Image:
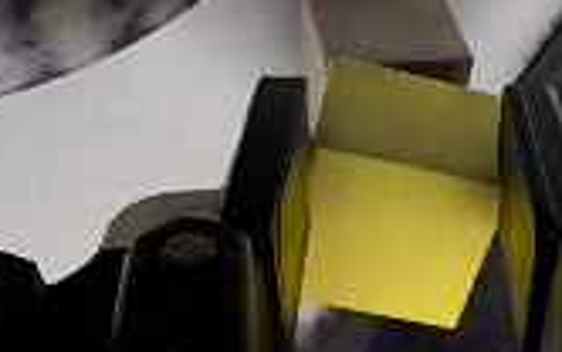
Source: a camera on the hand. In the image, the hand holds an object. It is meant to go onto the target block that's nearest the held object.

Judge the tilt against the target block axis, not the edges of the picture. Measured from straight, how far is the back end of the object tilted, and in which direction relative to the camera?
14.7°, toward the camera

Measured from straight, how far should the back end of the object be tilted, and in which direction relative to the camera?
14.7°, away from the camera

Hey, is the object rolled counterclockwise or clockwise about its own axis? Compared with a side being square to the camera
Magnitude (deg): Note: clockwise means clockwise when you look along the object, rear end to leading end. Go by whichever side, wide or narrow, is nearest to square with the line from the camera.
14.7° clockwise

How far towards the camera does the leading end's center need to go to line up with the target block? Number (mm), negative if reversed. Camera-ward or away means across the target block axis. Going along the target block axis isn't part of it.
1.1

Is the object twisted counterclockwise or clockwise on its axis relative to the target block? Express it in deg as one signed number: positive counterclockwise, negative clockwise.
-9.0

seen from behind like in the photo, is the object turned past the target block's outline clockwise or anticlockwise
clockwise

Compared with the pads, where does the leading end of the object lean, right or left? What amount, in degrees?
0.2° left

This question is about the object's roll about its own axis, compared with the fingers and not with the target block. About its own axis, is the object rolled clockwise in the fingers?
Yes
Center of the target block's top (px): (396, 111)
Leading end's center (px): (396, 145)
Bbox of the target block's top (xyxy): [318, 57, 477, 162]
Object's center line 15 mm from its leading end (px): (396, 194)
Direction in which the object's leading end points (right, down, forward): [-0.04, -0.55, 0.83]
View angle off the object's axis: 31.5°
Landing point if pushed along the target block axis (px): (386, 120)
